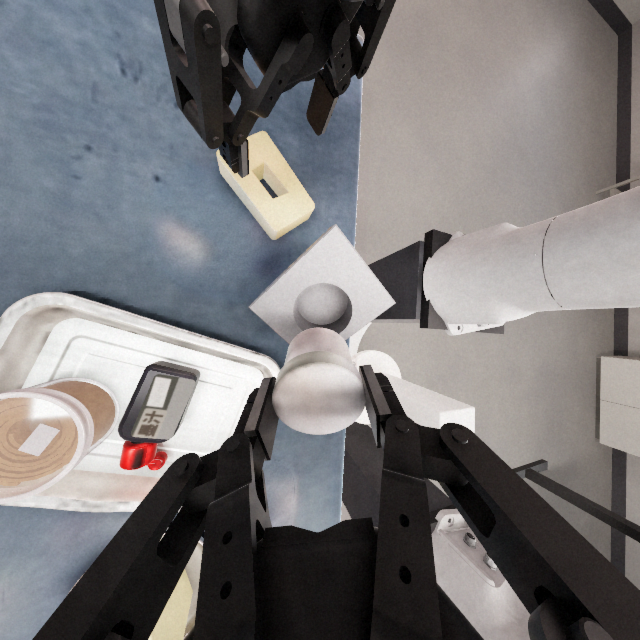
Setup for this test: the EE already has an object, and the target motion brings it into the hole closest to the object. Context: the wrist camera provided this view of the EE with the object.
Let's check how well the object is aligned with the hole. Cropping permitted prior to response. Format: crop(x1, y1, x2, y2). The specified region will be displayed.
crop(230, 230, 430, 430)
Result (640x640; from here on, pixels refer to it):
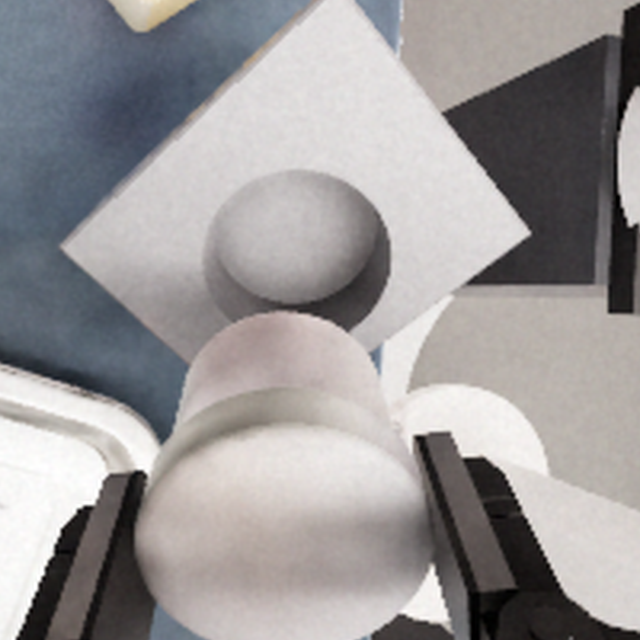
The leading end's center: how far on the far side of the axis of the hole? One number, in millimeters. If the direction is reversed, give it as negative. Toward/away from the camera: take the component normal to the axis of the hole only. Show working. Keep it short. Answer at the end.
Leading end at (282,395), hole at (297,263)
Gap along the axis ≈ 34.0 mm
Pushed straight in, it lands at (281,330)
Its miss has a component of 66.2 px to the far side
Scale that way ≈ 3.17 px/mm
Offset = 66.2 / 3.17 = 20.9 mm
=> 20.9
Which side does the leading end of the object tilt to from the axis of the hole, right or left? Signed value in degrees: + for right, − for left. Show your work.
Leading end at (282,395)
30 mm back along its center line: (284,479)
If it were straight, that would be at (283,479)
The difference has a component of 0.6 px right
At about 4.99 px/mm, that's 0.6 / 4.99 = 0.1 mm
Its back end leans asin(0.1 / 30) = 0° that way
=> 0
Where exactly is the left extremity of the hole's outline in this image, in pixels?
(202,266)
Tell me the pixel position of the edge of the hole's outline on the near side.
(294,169)
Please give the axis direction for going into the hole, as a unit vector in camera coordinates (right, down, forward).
[-0.01, -0.41, 0.91]
